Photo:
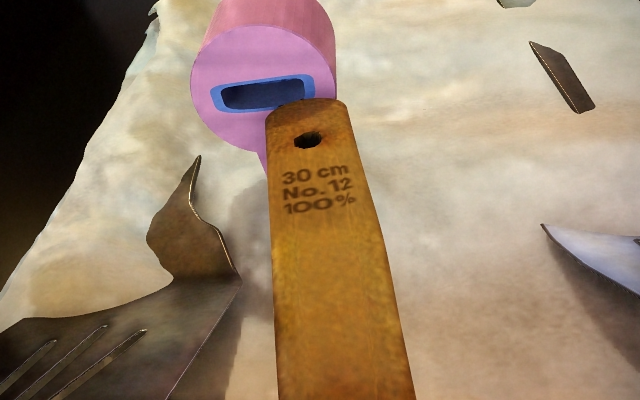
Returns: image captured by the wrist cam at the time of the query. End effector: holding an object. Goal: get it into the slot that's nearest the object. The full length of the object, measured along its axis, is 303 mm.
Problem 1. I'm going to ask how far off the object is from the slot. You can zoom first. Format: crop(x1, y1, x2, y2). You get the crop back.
crop(140, 30, 470, 360)
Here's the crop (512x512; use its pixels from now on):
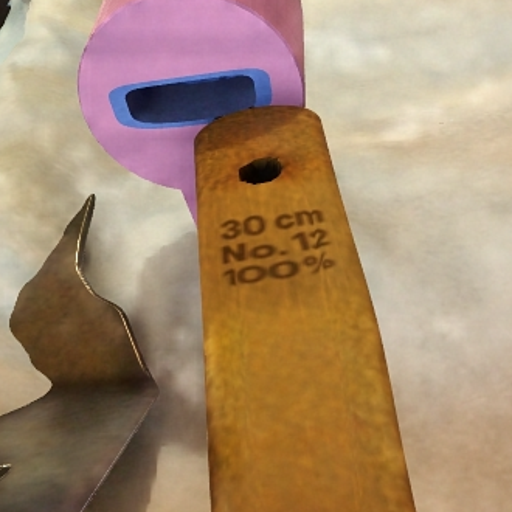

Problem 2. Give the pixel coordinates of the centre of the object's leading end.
(256, 123)

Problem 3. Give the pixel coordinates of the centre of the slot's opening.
(191, 101)

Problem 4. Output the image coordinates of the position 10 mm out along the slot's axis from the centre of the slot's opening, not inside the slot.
(186, 132)

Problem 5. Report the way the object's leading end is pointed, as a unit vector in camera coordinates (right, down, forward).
[-0.10, -0.63, 0.77]

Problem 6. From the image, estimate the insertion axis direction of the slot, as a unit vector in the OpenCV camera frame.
[0.01, -0.66, 0.75]

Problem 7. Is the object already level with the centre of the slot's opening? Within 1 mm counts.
yes

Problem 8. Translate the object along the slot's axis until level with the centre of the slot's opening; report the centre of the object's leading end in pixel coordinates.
(256, 121)

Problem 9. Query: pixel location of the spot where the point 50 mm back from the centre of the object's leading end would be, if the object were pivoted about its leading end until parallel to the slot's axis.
(245, 325)

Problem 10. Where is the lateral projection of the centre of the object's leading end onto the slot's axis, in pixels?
(191, 103)

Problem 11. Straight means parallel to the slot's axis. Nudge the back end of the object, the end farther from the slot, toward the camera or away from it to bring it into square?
Away from it

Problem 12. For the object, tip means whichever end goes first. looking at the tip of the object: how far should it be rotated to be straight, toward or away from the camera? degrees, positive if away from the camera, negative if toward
-3°

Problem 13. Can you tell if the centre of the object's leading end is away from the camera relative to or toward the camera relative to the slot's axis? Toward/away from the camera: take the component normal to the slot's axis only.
away

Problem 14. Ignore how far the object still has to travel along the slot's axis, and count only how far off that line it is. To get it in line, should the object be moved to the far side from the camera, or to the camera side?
To the camera side, 2 mm.
